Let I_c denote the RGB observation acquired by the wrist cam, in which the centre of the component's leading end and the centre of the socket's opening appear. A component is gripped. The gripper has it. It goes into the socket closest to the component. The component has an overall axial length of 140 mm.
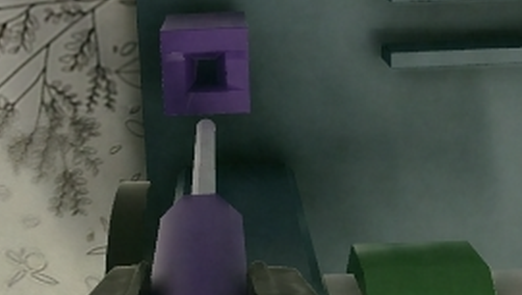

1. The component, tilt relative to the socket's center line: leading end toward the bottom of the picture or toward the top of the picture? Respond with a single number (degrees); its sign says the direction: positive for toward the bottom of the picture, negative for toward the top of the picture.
1
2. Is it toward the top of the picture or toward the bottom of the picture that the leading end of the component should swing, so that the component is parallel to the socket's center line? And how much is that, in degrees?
1° up
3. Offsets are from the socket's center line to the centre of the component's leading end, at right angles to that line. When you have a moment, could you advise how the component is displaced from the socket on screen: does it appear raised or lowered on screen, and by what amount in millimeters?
Lowered, 13.7 mm
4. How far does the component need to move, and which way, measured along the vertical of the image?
13.7 mm toward the top
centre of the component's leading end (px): (205, 125)
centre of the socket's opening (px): (205, 72)
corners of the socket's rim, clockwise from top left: (185, 54), (223, 52), (225, 89), (187, 91)
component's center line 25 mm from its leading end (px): (205, 149)
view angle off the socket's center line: 11°
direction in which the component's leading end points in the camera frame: [0.03, -0.24, 0.97]
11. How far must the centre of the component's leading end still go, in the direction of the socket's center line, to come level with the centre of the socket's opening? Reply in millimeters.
Hard to tell from nearly end-on: probably 0 to 17 mm. A side view would help.
